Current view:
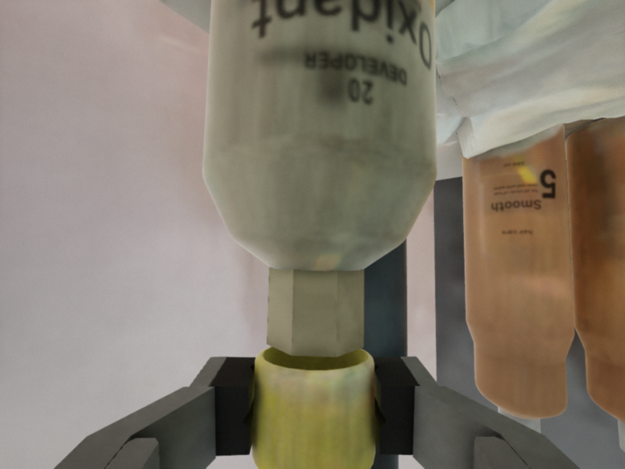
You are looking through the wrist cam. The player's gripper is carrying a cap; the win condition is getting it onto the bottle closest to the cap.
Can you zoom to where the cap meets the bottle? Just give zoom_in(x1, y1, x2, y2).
zoom_in(220, 269, 420, 469)
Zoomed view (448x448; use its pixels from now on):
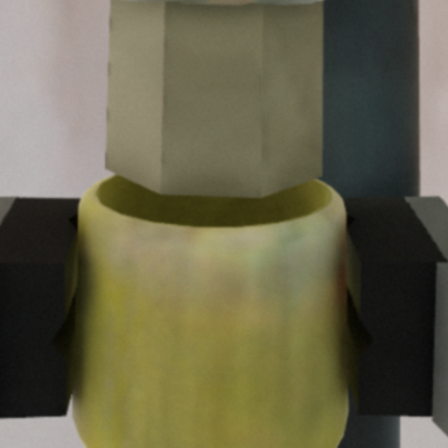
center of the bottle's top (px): [214, 159]
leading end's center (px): [212, 189]
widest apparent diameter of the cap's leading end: 265 px
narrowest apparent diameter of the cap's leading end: 73 px
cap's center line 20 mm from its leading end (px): [210, 358]
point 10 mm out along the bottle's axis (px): [213, 238]
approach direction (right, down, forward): [0.02, -1.00, 0.07]
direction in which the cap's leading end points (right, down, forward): [0.01, -0.99, 0.16]
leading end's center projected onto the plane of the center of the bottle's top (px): [212, 159]

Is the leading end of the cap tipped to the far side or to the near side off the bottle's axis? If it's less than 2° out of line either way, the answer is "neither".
far side
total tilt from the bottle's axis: 5°
